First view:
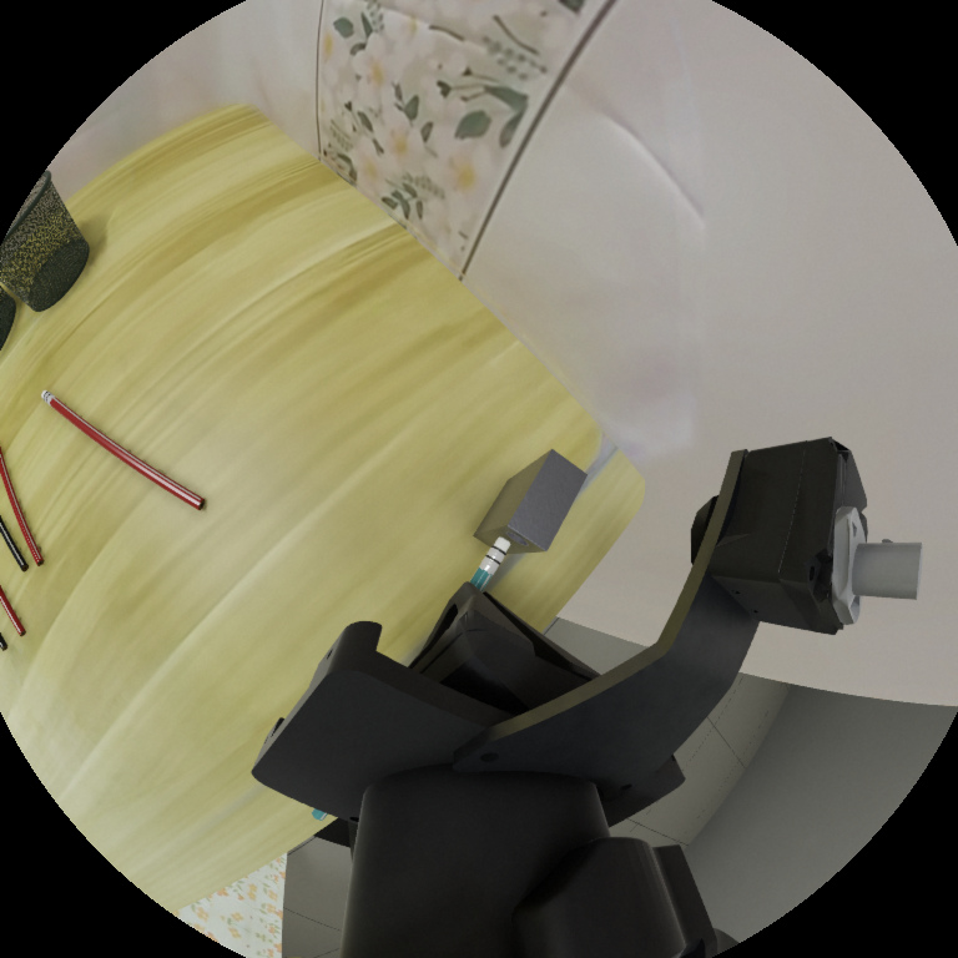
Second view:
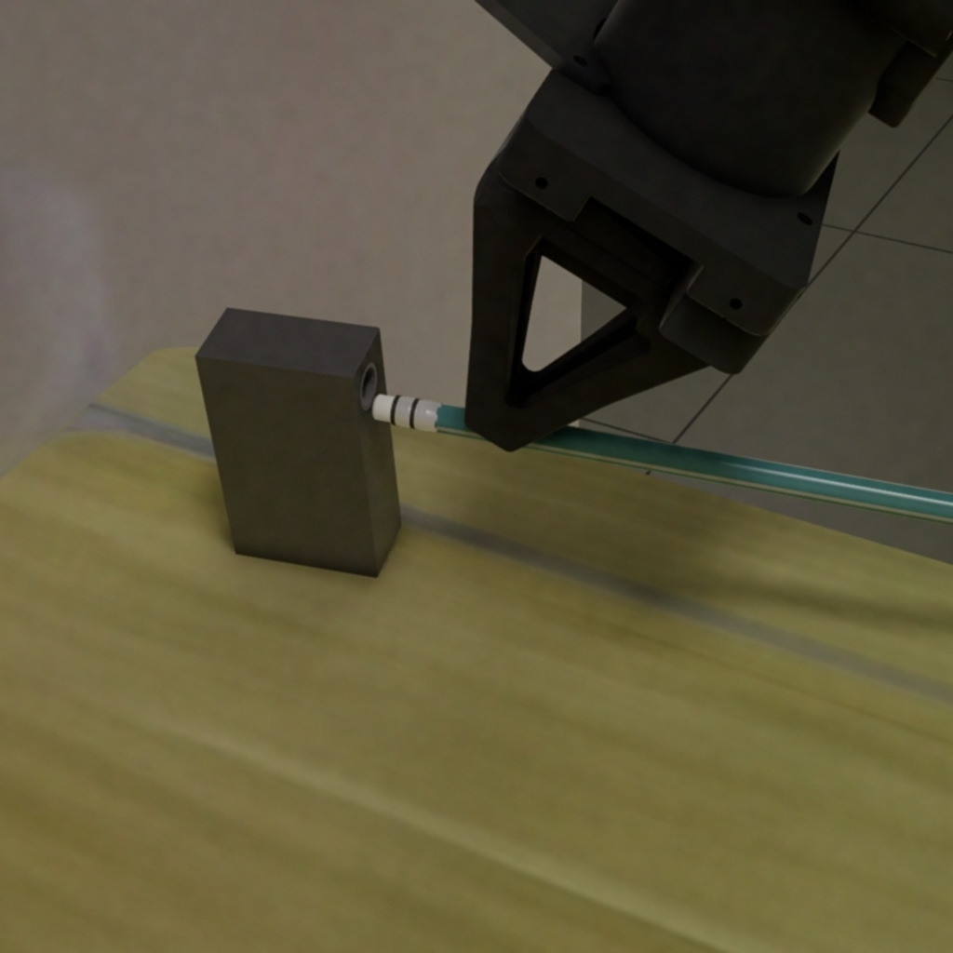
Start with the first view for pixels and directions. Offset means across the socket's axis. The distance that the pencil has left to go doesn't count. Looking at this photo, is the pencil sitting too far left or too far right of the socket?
It's sitting too far left.
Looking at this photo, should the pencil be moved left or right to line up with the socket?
It should be moved right.
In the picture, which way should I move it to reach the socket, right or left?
right
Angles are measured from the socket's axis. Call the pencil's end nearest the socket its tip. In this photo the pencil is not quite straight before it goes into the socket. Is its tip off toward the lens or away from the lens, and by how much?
Toward the lens, 3°
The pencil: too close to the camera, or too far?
Too far
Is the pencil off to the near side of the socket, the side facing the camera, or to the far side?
far
